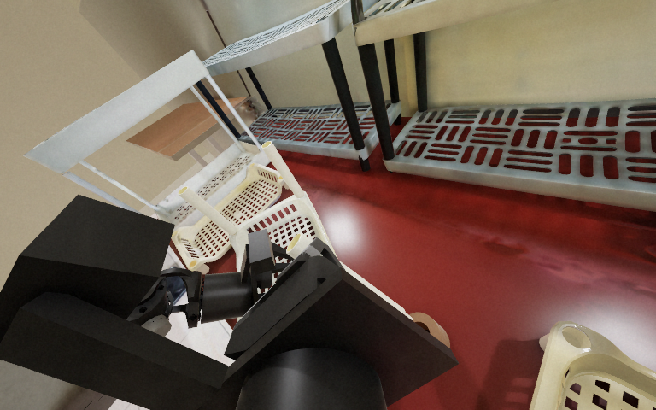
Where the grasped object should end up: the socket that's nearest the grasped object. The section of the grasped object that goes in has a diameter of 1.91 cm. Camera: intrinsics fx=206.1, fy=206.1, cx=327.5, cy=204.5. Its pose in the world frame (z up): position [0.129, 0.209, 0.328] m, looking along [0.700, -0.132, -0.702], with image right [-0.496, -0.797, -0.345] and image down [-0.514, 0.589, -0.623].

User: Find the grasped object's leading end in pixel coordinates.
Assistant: x=407, y=323
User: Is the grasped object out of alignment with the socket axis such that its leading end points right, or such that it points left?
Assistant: right
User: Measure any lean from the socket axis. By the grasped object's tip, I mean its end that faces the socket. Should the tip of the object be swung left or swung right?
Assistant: It should be swung left.
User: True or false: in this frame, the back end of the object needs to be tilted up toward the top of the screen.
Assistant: False
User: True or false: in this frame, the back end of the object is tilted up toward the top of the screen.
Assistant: True
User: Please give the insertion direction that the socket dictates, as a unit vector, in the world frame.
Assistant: [-0.21, -0.19, -0.96]
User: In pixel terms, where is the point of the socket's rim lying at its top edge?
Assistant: x=416, y=321
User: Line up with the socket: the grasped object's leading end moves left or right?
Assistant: right
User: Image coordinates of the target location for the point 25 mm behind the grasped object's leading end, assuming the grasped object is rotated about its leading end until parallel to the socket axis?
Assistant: x=396, y=315
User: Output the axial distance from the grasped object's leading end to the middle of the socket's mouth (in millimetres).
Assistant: 29.2
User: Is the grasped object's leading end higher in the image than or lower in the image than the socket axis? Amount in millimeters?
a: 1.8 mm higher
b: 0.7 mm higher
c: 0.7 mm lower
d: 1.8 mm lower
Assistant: a
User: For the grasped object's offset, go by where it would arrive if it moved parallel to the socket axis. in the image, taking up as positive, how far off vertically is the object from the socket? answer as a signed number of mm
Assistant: +1.8 mm
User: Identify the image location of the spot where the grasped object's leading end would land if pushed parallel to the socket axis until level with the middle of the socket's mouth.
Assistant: x=417, y=330
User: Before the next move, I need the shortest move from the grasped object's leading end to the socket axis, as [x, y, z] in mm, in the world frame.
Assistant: [-2.4, -0.7, 0.7]
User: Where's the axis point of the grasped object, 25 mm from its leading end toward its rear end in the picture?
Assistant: x=390, y=311
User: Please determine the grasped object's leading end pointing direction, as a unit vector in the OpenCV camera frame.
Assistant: [0.74, 0.61, 0.27]
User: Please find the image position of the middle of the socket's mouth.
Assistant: x=419, y=332
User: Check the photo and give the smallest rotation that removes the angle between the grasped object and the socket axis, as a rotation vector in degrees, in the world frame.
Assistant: [6, -17, 2]
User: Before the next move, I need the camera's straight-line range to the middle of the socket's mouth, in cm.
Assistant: 27.4 cm
